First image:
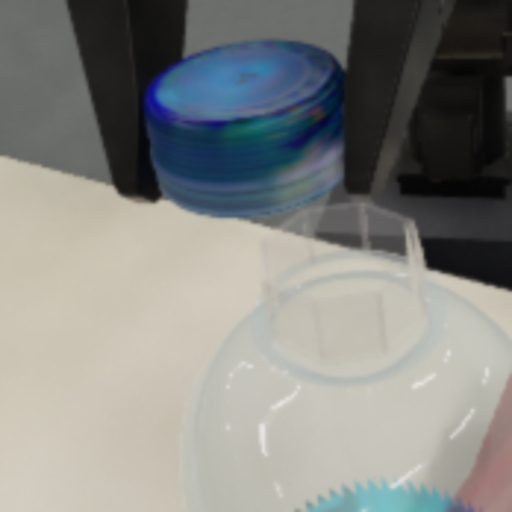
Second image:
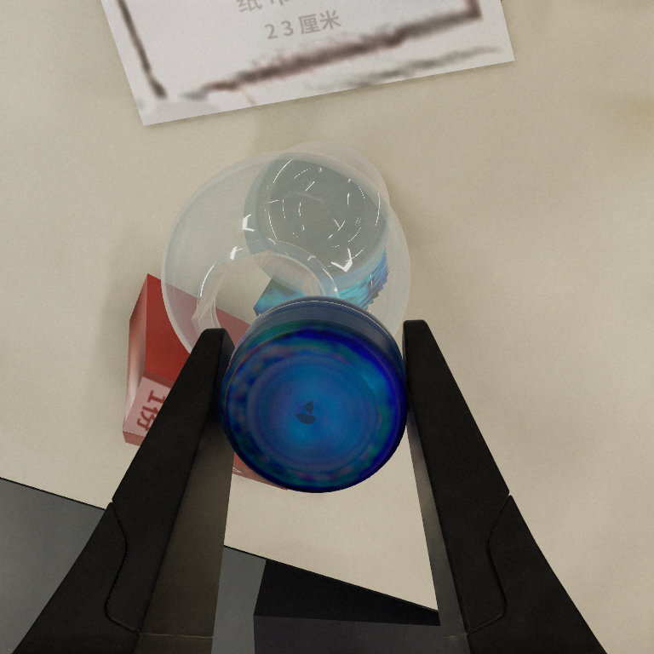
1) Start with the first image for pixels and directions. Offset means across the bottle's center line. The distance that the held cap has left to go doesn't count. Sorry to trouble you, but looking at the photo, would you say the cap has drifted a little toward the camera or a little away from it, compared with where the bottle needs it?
away
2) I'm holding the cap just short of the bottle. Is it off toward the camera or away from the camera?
It's off away from the camera.
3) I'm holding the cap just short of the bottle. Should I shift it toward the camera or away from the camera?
I should shift it toward the camera.
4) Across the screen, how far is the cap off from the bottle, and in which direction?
10.9 mm to the left
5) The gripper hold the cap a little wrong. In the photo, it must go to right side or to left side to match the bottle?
Right side
